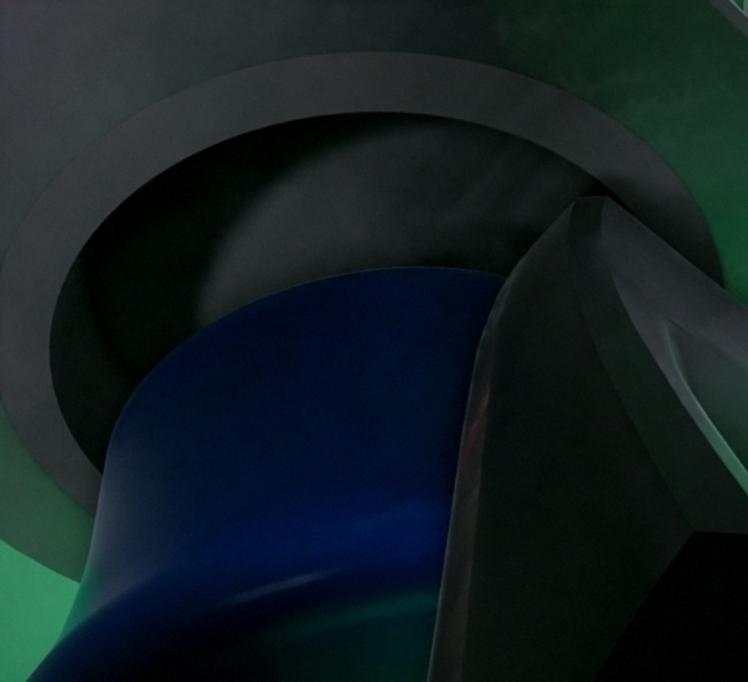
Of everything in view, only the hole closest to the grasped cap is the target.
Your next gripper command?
Swing the grasped cap's rear end 2.4° left, pivoting on its leading end. Move the grasped cap 0.7 mm left and 8.4 mm to the near side. Then slide it straight in.
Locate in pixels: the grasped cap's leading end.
(394, 477)
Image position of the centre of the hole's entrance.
(378, 392)
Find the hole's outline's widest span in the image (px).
627 px
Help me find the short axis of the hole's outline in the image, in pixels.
451 px
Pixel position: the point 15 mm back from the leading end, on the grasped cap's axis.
(418, 654)
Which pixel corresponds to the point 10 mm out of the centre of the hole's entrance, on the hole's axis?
(386, 500)
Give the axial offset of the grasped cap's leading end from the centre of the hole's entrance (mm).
1.4 mm
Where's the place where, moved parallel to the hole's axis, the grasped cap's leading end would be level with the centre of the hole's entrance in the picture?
(393, 464)
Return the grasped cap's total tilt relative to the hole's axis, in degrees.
2.5°
